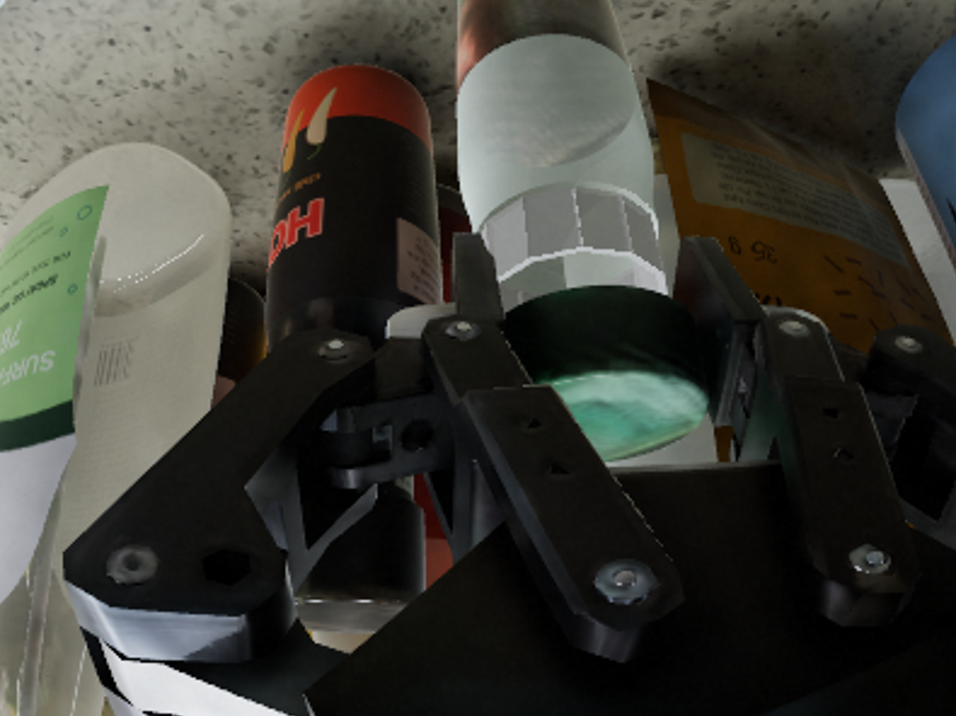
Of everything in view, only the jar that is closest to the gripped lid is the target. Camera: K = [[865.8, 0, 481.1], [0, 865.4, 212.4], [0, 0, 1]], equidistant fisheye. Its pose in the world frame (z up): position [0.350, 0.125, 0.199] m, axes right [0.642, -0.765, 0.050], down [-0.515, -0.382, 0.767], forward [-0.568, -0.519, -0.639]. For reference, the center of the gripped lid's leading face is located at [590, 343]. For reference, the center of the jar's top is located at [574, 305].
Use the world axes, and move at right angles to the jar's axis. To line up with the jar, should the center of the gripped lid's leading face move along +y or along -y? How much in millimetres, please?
+y, 6.2 mm

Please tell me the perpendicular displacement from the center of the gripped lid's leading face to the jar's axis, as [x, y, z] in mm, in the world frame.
[2.7, 6.2, 0.0]

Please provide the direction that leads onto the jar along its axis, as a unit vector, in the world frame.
[0.00, 0.00, -1.00]

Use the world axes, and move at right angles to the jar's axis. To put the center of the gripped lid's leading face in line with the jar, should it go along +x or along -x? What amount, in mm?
+x, 2.7 mm

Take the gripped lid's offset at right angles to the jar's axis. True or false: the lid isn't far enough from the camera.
False

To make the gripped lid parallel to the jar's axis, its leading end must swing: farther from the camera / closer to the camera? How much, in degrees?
Farther, 1°

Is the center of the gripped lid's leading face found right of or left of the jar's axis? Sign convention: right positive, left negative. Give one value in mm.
2.0

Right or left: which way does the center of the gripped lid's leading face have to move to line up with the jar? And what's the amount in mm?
Left, 2.0 mm

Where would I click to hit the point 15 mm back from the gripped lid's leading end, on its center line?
[598, 413]

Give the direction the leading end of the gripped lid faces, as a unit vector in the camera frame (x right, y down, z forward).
[-0.03, -0.78, 0.62]

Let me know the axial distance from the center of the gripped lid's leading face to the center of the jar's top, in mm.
4.9 mm

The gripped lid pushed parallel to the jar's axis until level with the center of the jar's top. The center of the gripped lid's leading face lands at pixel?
[587, 321]

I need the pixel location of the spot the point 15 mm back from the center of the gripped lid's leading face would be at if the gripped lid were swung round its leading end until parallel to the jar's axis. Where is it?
[599, 412]
